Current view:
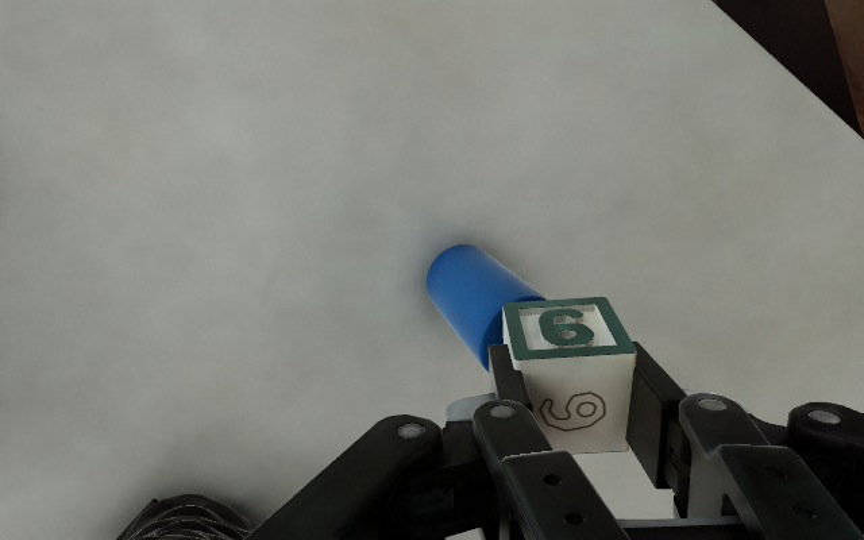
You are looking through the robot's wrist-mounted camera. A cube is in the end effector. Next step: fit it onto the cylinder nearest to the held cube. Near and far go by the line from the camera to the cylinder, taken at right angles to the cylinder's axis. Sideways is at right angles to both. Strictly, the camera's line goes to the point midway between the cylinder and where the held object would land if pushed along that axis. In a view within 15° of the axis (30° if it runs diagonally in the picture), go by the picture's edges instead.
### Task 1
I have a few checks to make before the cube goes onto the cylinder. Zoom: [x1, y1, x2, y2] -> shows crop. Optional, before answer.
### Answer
[450, 200, 680, 430]
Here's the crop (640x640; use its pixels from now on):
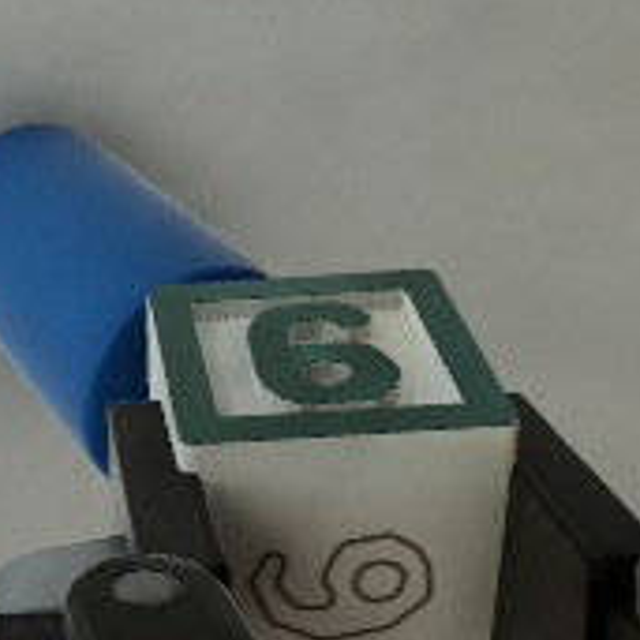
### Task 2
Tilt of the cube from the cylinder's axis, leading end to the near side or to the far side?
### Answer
Far side
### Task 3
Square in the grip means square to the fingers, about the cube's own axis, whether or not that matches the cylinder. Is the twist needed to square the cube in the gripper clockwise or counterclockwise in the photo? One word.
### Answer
clockwise
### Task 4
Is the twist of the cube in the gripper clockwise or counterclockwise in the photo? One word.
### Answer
counterclockwise
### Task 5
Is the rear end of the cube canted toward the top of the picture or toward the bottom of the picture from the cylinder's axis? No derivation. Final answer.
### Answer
Down
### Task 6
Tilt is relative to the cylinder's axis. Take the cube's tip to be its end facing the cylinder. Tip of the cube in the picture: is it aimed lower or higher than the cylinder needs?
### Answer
higher
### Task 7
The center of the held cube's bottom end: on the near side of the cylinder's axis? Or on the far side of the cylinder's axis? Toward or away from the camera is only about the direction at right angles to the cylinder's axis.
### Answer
Far side
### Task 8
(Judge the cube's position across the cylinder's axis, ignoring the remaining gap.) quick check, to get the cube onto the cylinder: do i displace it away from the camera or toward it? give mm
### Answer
toward the camera, 2.7 mm
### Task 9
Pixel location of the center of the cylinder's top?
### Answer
[207, 393]
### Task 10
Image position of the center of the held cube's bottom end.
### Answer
[286, 401]
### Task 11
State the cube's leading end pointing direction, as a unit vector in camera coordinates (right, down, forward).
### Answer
[0.00, -0.41, 0.91]
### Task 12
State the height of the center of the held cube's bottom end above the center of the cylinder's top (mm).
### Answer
7.5
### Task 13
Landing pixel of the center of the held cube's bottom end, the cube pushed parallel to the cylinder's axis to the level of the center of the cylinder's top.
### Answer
[254, 372]
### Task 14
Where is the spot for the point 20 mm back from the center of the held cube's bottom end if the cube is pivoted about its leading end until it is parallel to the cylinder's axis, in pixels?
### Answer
[385, 491]
